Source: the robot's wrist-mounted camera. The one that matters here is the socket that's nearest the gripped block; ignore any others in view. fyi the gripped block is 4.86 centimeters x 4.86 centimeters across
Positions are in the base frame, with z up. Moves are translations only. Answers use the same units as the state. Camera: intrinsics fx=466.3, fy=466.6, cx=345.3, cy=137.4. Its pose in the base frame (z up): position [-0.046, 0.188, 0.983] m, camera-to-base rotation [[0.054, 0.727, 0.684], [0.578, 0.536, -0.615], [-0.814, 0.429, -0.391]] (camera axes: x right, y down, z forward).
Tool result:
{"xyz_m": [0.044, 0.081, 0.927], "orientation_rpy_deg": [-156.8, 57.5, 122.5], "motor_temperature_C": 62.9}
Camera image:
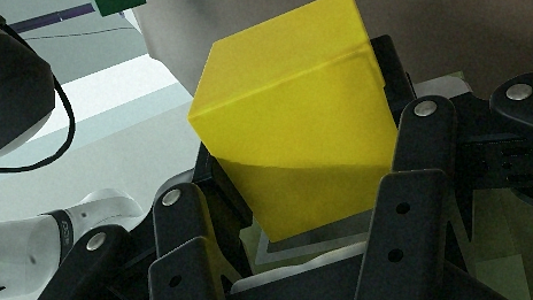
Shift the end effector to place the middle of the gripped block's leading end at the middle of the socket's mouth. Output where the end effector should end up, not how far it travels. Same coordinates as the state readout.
[0.049, 0.082, 0.926]
